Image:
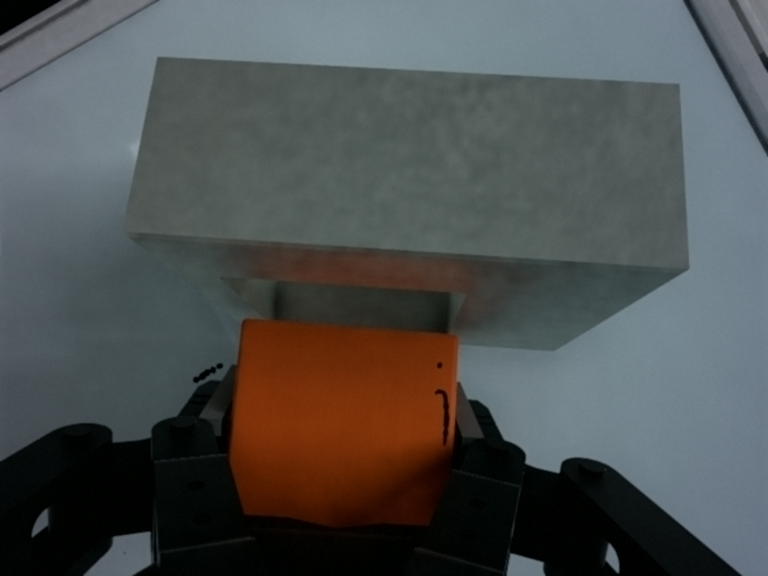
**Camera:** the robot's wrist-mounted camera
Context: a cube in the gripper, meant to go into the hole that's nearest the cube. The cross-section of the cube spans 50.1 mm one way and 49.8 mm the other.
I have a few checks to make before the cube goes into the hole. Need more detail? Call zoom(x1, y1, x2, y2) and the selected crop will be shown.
zoom(130, 116, 590, 576)
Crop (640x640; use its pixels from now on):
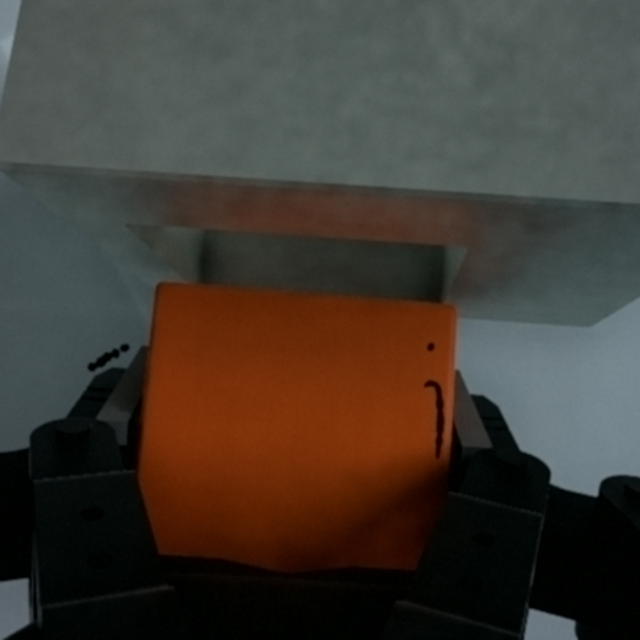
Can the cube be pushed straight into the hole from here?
No. Tilt the cube's tail end 5° closer to the camera, pivoting on its leading end. Turn it 6° counterclockwise, as seen from its tail end. Move the cube 16 mm closer to the camera. Then guide it straight in.
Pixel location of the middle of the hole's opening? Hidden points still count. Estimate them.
(308, 272)
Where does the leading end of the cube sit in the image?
(306, 304)
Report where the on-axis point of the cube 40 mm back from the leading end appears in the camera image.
(288, 519)
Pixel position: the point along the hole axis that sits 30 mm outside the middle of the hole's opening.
(291, 448)
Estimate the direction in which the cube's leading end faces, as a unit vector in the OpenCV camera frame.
[0.07, -0.98, 0.16]
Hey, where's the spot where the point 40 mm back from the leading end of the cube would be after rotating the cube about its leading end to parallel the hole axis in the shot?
(286, 522)
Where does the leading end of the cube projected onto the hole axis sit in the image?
(306, 288)
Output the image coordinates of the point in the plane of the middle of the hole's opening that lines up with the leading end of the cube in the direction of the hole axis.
(307, 290)
